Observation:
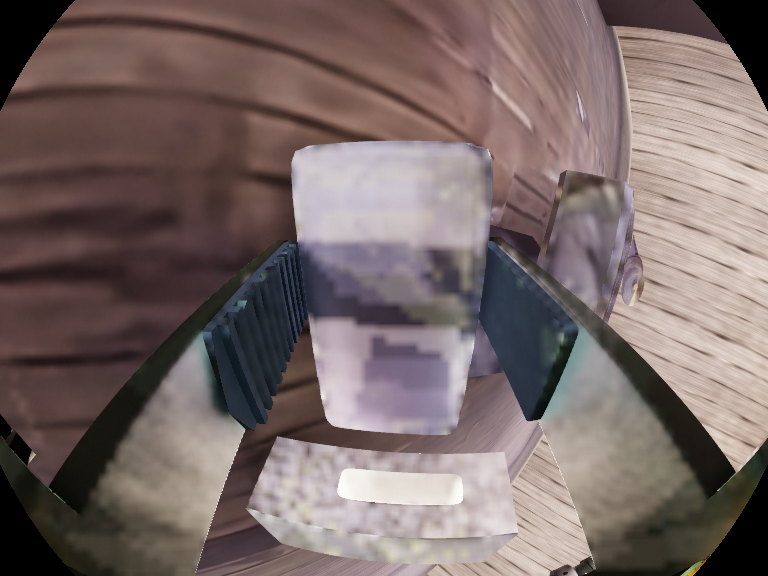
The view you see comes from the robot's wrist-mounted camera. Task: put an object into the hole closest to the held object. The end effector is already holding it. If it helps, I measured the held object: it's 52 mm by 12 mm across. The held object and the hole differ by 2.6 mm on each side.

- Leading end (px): (391, 422)
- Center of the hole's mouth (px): (400, 487)
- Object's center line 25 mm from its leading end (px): (391, 378)
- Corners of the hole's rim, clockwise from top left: (342, 466), (461, 473), (463, 504), (335, 497)
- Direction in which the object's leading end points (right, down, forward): [0.01, 0.91, 0.41]
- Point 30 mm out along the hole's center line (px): (402, 455)
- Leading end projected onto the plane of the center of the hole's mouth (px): (391, 464)
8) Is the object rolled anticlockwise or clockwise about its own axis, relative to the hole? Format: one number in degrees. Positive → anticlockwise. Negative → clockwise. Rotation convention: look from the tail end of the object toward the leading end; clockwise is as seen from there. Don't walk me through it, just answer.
-0.7
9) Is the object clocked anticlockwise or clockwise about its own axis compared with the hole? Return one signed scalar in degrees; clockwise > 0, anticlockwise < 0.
0.7
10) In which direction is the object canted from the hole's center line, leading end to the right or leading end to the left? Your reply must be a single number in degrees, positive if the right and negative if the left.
-0.2
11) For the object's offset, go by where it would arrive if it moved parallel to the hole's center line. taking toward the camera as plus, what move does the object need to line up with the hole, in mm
+13 mm
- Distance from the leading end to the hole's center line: 14 mm
